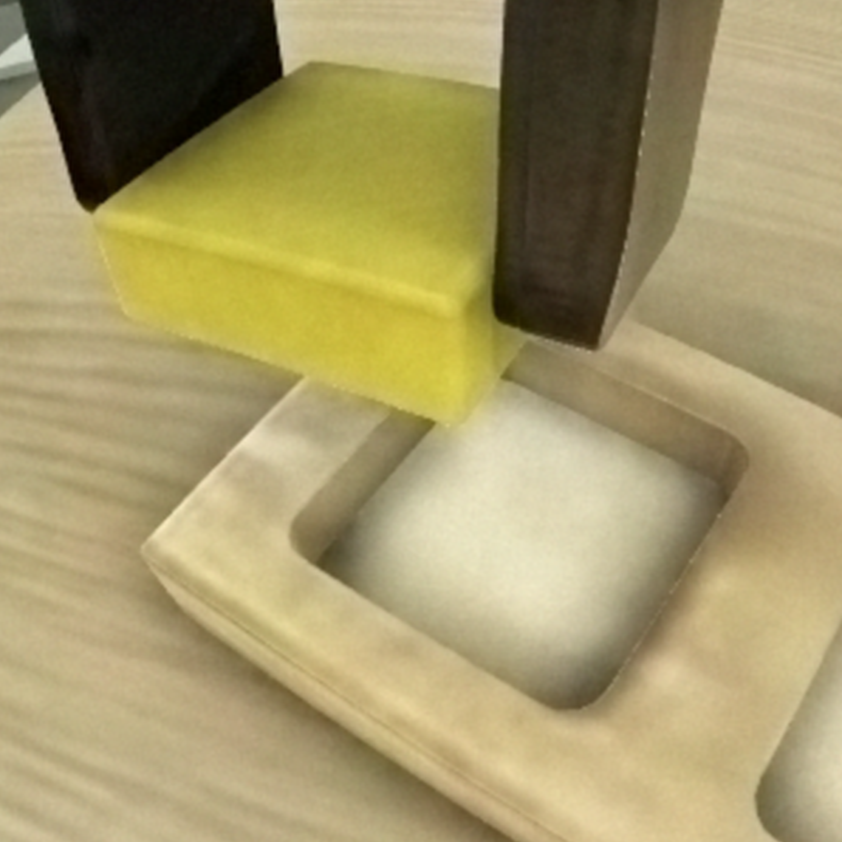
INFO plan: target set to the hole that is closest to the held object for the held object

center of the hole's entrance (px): (523, 489)
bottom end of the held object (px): (376, 261)
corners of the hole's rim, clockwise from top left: (480, 316), (761, 446), (582, 730), (272, 539)
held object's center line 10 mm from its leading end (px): (364, 157)
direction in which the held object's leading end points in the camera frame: [0.00, 0.56, 0.83]
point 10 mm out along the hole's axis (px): (521, 424)
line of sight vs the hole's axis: 35.2 degrees
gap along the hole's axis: 23.7 mm
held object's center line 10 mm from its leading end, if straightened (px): (356, 162)
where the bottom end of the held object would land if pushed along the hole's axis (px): (411, 438)
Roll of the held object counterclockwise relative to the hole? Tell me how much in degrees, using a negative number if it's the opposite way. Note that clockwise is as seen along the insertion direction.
8.0
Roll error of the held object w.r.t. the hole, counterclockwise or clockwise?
counterclockwise
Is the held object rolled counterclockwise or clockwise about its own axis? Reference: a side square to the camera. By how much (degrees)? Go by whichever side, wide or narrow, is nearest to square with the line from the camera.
clockwise, 35.8 degrees
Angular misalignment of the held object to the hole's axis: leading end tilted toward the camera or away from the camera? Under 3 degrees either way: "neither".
toward
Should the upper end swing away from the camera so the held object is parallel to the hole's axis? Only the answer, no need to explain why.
no
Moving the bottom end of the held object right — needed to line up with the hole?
yes
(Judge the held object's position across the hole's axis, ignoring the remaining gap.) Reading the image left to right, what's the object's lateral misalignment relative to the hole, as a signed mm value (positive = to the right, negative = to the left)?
-10.5 mm
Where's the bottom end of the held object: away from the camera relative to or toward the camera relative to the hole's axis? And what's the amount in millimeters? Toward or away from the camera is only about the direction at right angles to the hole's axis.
away, 8.3 mm
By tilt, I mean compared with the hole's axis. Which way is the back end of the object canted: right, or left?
It's canted right.
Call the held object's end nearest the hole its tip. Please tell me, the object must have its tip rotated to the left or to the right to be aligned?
To the right.
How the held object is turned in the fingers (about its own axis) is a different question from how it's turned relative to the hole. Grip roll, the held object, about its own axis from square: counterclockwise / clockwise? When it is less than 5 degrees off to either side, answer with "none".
none
